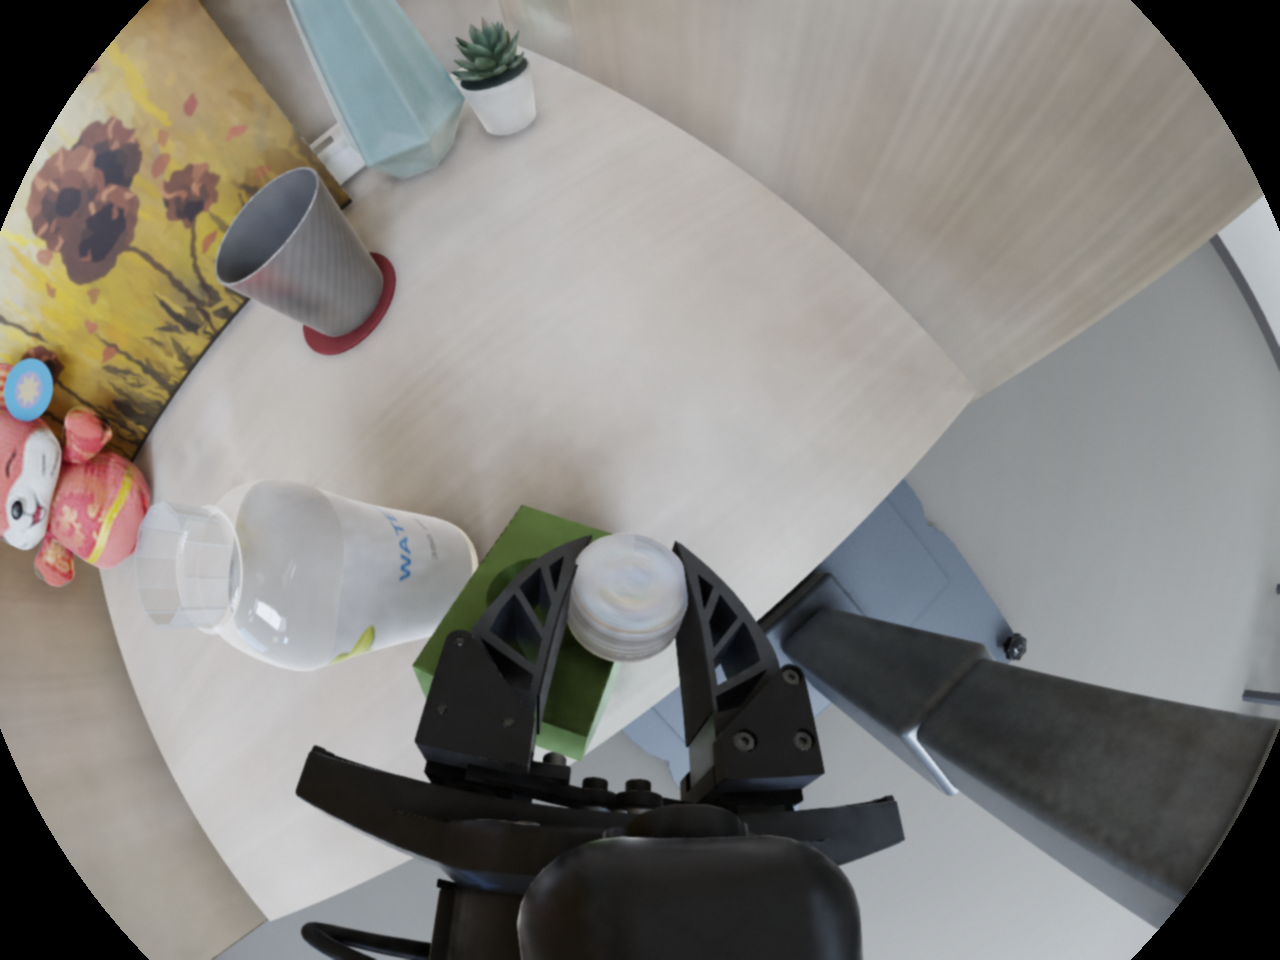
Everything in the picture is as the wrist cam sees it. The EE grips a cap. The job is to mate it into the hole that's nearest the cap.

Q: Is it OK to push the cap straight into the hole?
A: Not yet. Tilt the cap's back end 9.7 degrees to the far side, pivoting on its leading end. Move the cap 28.7 mm left and 6.9 mm to the far side. Then guide it straight in.
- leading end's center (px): (623, 609)
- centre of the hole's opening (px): (544, 600)
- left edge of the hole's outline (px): (487, 590)
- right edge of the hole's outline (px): (603, 610)
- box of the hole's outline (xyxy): [486, 557, 603, 650]
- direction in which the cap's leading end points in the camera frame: [-0.16, 0.67, 0.72]
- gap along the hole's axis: 10.9 mm
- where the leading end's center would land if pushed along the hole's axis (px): (619, 627)
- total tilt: 9.7 degrees
